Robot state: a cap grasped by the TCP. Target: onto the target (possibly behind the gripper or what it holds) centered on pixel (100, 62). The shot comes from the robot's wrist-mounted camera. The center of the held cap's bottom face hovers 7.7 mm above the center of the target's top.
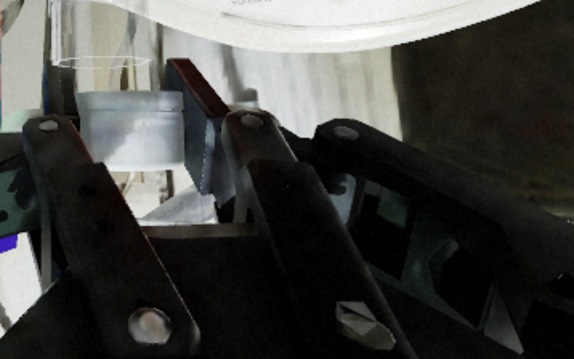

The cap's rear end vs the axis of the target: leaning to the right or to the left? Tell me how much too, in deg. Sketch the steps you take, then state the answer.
Leading end at (124, 93)
10 mm back along its center line: (125, 131)
If it were straight, that would be at (126, 131)
The difference has a component of 0.3 px to the left
At about 3.74 px/mm, that's 0.3 / 3.74 = 0.1 mm
Its rear end leans asin(0.1 / 10) = 1° that way, so its leading end points to the right
Answer: left, 1°
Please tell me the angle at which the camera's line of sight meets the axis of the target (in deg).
83°
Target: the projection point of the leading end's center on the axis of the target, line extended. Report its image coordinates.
(101, 92)
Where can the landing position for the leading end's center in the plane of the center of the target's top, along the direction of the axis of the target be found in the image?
(123, 65)
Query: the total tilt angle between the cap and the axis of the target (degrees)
1°
